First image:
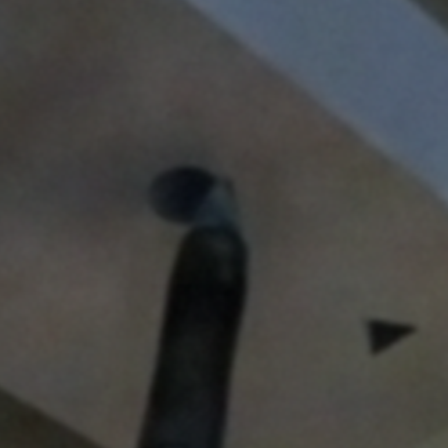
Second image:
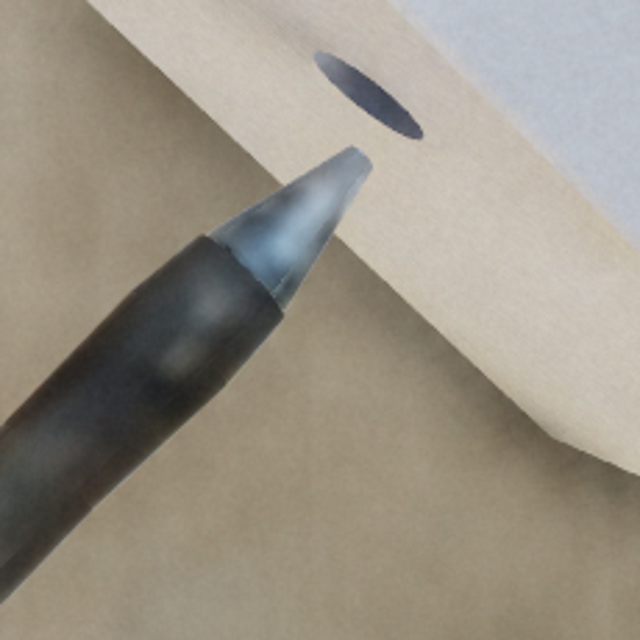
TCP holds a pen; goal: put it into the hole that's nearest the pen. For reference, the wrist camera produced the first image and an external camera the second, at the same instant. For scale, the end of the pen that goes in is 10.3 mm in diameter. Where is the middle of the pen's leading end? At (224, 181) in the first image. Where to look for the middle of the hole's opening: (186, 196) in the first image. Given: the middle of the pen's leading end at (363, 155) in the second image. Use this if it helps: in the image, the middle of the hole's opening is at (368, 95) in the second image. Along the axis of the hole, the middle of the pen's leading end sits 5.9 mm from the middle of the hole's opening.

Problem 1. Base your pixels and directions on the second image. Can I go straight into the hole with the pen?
Not yet. Tilt the pen's rear end 6° right, pivoting on its leading end. Move the pen 2.6 mm left and 9.7 mm away from the camera. Then guide it straight in.
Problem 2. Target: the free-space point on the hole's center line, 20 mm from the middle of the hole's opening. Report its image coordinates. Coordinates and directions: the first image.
(185, 302)
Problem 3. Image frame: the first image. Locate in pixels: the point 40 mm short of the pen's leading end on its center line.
(190, 409)
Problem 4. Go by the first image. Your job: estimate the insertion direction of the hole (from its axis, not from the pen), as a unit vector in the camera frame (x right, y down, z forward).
[0.02, -0.78, 0.62]
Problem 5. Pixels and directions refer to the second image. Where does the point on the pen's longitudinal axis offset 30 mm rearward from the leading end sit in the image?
(87, 433)
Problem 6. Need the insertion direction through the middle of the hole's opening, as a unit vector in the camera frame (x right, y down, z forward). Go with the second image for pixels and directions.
[0.62, -0.78, 0.05]
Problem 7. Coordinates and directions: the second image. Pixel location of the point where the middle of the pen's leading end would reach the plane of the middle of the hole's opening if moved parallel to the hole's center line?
(410, 95)
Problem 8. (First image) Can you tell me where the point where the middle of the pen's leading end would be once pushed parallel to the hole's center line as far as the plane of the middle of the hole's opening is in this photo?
(224, 151)
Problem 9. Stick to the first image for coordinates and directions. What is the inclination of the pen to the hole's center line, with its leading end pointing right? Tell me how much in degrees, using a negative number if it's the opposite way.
6
